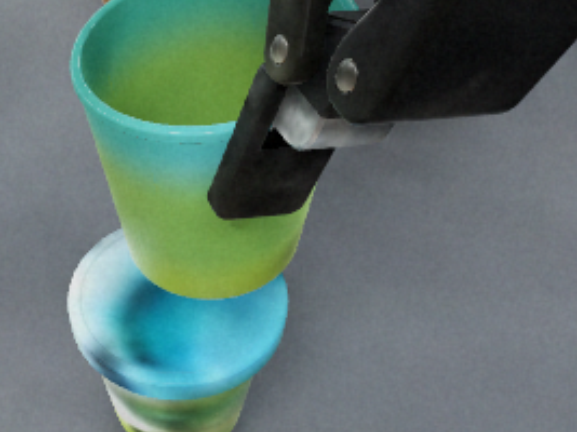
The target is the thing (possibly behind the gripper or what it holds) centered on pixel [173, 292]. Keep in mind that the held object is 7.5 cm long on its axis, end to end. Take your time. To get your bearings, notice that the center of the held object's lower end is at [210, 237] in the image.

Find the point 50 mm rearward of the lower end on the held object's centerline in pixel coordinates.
[208, 117]

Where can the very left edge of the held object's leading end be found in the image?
[129, 240]

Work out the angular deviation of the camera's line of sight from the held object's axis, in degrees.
40°

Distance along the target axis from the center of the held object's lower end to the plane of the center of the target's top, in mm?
18 mm

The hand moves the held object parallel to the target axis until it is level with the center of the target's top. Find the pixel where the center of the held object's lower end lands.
[208, 272]

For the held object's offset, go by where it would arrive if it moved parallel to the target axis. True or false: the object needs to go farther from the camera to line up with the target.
False

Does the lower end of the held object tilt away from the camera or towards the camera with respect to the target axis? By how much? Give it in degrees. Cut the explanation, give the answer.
away, 1°

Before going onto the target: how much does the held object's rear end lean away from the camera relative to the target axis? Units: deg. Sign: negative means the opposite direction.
-1

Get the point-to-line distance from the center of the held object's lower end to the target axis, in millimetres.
14 mm
